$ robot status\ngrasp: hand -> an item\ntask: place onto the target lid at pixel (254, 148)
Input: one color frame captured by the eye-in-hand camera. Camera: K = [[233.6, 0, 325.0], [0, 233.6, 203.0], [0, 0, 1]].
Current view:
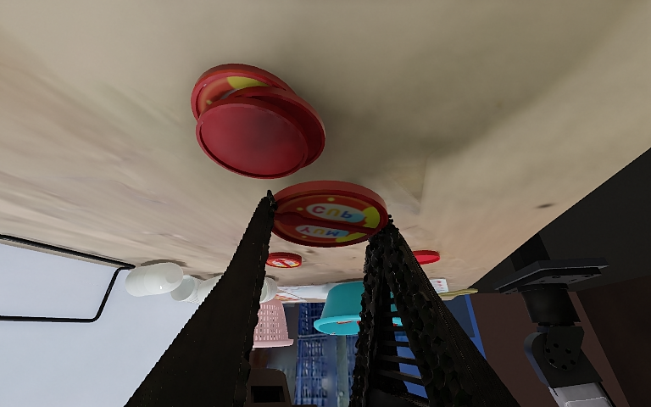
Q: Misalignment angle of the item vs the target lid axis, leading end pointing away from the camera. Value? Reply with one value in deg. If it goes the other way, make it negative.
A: 3
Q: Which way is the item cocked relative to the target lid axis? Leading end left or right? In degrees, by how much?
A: 0 degrees
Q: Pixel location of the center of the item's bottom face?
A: (326, 216)
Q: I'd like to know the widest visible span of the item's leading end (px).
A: 121 px
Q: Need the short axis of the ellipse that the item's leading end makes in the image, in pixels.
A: 59 px
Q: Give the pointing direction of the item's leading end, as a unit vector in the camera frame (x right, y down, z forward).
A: [0.00, -0.85, 0.53]
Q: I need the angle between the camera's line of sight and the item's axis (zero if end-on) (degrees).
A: 61 degrees
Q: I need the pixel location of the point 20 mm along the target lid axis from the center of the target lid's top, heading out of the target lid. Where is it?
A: (247, 184)
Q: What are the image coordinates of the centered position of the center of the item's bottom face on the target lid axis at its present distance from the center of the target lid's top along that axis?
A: (242, 210)
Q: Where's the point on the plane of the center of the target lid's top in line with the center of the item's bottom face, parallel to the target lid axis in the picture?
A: (326, 156)
